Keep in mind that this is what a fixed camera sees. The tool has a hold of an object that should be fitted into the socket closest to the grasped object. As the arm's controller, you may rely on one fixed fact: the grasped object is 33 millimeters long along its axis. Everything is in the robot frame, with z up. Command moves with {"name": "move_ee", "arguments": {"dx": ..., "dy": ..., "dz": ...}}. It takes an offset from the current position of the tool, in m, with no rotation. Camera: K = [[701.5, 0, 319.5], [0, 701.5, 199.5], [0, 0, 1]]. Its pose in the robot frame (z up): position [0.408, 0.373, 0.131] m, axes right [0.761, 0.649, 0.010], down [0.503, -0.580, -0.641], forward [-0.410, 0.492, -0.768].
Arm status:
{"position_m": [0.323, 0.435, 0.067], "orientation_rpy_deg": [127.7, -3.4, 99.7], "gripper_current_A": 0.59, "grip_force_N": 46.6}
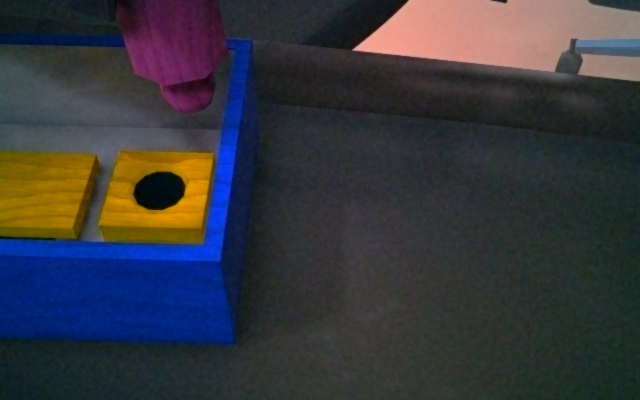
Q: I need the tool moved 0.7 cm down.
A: {"name": "move_ee", "arguments": {"dx": 0.000, "dy": 0.000, "dz": -0.007}}
